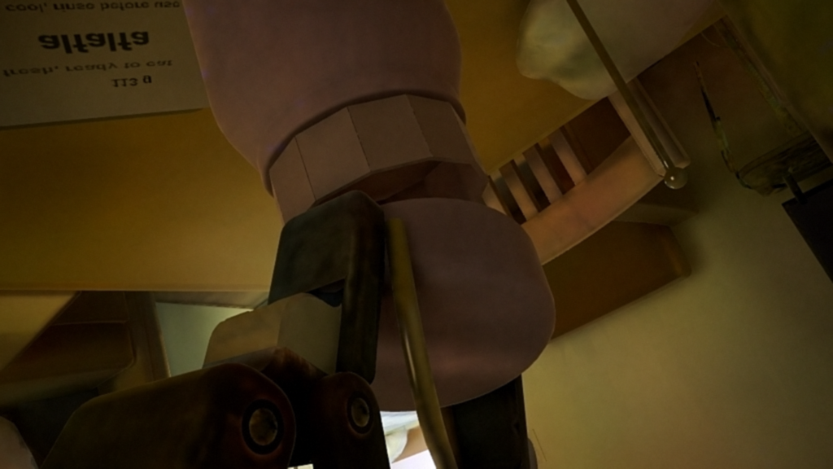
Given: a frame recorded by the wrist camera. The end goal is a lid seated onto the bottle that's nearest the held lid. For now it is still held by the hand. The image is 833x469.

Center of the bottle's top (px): (390, 217)
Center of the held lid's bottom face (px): (415, 284)
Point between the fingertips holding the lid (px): (416, 265)
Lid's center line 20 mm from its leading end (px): (427, 357)
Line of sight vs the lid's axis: 54°
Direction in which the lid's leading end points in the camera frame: [-0.14, -0.74, 0.66]
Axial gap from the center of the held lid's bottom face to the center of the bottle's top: 19 mm
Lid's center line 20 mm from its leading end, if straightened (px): (444, 363)
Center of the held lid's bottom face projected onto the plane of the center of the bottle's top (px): (390, 217)
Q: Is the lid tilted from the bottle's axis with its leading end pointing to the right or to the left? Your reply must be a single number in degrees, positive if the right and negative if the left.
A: +9
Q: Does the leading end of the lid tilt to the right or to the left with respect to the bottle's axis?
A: Right
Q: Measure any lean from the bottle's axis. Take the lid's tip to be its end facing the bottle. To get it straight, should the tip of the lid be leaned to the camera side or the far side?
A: Lean it 21° to the camera side.
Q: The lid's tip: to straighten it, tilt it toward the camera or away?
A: Toward, by 21°.
